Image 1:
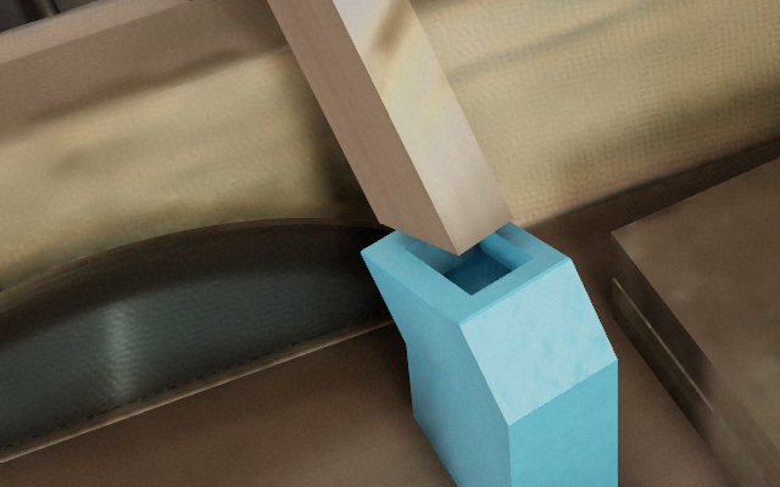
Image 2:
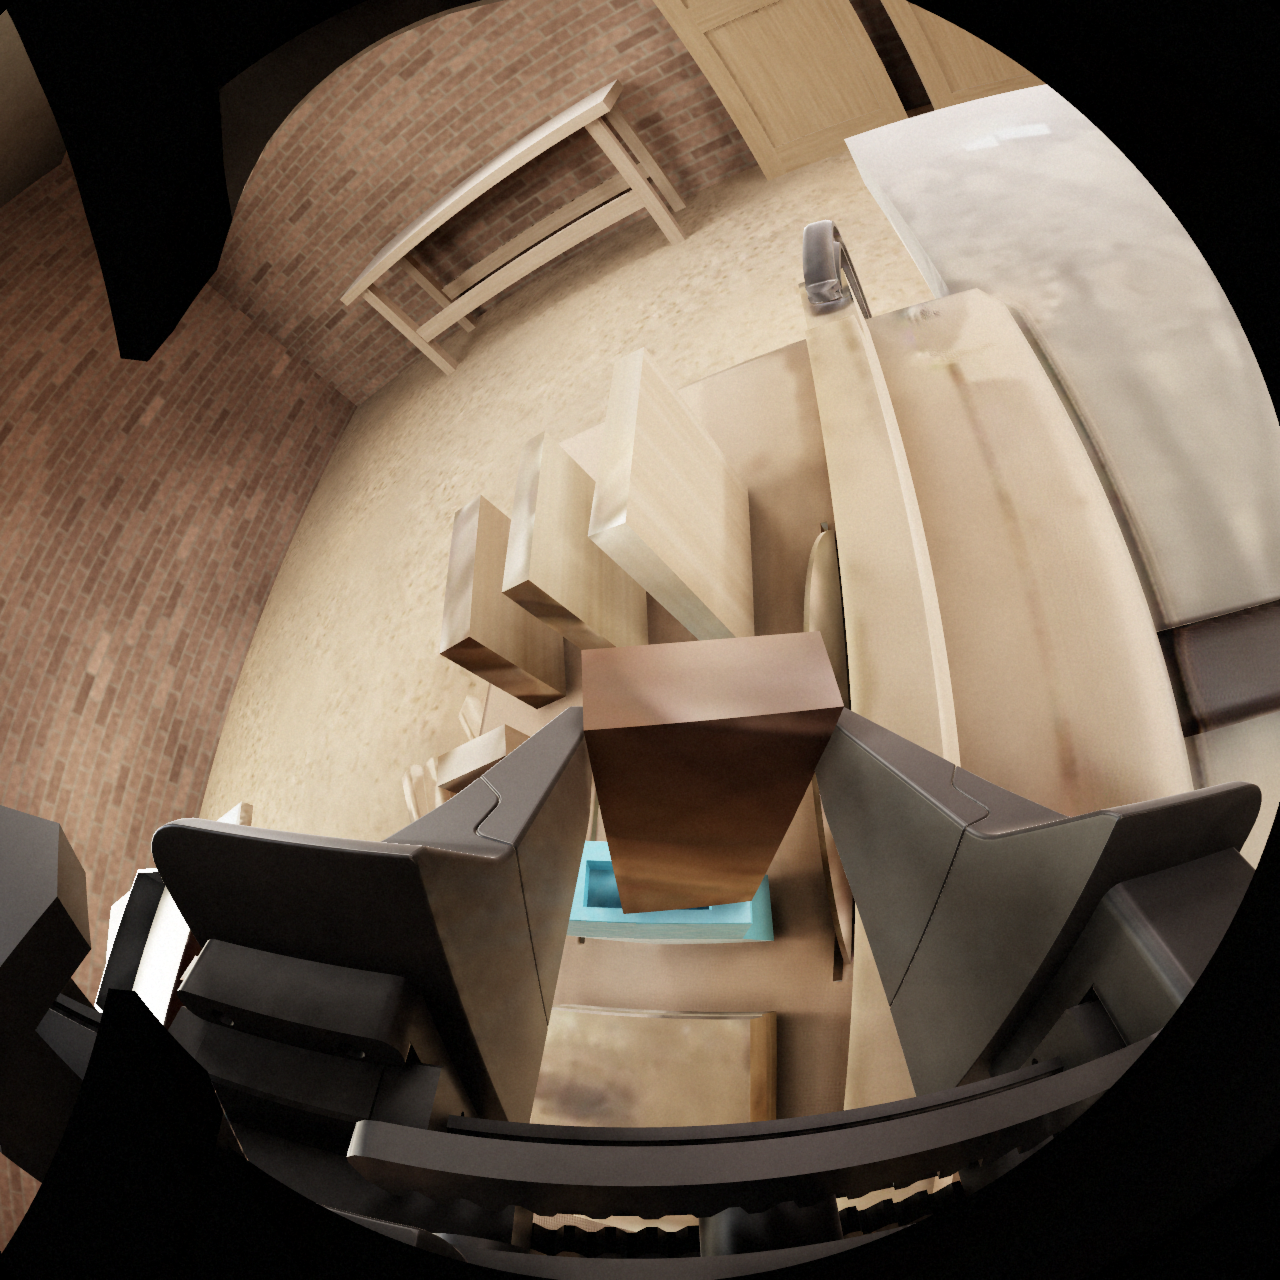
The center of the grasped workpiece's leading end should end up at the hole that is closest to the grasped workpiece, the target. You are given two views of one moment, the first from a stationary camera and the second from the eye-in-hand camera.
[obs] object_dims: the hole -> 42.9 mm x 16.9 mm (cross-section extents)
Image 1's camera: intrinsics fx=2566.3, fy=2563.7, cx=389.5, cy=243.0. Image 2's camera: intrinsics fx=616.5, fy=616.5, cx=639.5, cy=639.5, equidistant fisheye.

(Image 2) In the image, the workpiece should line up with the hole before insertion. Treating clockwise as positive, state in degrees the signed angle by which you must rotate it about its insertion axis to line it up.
+6.4°
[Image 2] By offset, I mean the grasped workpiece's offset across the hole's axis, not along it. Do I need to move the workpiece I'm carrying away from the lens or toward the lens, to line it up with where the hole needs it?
I need to move it away from the lens.
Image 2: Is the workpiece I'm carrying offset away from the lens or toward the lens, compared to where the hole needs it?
It's offset toward the lens.
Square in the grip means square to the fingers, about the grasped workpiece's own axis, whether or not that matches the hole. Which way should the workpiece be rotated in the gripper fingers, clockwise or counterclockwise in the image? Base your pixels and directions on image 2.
Clockwise
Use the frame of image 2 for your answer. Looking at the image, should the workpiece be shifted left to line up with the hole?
Yes
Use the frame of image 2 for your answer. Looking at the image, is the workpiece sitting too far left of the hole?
No
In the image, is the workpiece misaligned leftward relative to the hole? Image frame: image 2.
No
